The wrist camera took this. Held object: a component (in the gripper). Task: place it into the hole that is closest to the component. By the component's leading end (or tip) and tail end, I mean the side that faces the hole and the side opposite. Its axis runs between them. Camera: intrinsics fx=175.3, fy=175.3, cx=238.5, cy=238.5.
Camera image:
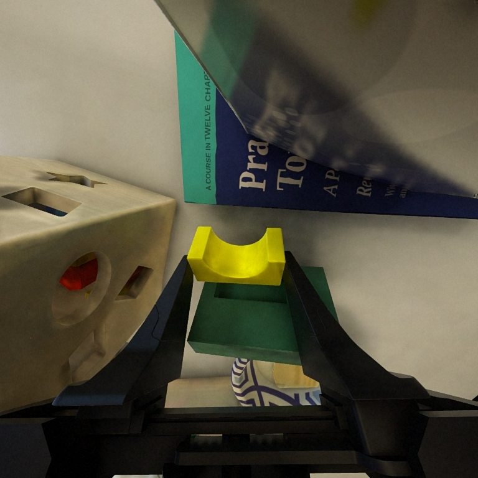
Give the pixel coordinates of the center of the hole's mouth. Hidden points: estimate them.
[252, 283]

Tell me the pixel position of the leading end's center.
[239, 266]

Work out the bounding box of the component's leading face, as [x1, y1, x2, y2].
[196, 250, 280, 286]

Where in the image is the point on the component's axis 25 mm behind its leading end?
[237, 245]

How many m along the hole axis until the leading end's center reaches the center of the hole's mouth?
0.0247 m

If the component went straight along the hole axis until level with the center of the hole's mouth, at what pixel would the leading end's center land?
[240, 284]

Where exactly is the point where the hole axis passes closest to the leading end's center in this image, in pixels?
[252, 265]

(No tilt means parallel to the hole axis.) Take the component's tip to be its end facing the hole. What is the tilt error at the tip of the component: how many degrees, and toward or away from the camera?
4° away from the camera

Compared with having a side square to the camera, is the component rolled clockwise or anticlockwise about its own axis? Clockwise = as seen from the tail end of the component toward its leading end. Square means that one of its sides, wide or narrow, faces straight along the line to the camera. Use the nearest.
Clockwise

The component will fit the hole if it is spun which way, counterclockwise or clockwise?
clockwise

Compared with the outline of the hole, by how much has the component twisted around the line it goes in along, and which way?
Anticlockwise, 2°.

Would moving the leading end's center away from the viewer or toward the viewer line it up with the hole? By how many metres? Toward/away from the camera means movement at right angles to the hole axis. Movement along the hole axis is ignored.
Away, 0.0007 m

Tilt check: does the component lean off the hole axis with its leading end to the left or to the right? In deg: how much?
0°
